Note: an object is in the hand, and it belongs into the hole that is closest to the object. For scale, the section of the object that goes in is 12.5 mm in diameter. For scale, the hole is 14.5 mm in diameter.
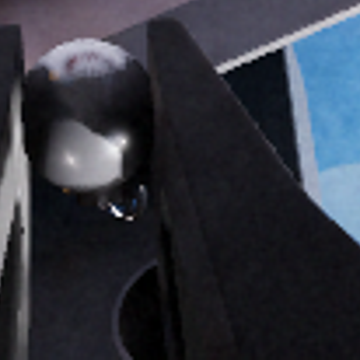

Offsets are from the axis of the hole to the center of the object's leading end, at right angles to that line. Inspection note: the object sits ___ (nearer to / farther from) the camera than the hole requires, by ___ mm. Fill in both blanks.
Nearer to, 10 mm
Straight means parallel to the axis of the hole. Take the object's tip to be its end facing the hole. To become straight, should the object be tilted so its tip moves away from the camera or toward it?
It should be tilted so its tip moves toward the camera.
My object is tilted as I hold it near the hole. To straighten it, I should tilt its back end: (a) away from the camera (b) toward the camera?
a
